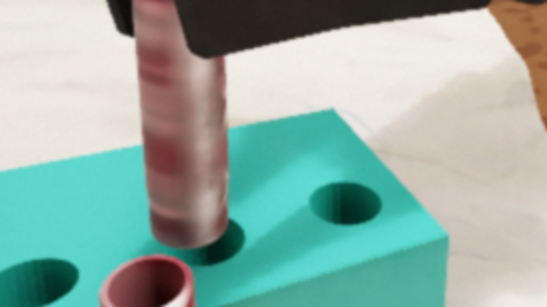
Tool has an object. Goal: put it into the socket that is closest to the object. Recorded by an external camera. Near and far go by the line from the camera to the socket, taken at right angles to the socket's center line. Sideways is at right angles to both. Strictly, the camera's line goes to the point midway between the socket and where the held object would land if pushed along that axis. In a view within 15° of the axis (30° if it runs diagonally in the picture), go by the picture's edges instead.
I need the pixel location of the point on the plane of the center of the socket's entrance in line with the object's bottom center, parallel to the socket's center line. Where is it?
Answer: (191, 244)
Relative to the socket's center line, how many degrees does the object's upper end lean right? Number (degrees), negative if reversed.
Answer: 1
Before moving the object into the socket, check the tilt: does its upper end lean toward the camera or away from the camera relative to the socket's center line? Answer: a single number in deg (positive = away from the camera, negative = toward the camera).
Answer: -1
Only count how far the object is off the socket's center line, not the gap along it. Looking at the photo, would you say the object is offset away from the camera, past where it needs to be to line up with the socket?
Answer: No
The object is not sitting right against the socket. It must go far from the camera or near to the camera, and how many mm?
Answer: Far from the camera, by 1.0 mm.
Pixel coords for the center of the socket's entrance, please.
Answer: (204, 239)
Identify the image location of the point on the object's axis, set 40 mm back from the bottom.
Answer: (179, 31)
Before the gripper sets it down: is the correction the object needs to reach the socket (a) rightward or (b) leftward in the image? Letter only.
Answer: a
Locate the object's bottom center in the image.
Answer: (189, 226)
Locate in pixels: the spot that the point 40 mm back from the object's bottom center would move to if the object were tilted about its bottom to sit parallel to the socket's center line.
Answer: (176, 29)
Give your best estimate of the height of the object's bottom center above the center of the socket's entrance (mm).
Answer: 3.9 mm
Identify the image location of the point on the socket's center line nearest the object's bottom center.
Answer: (203, 221)
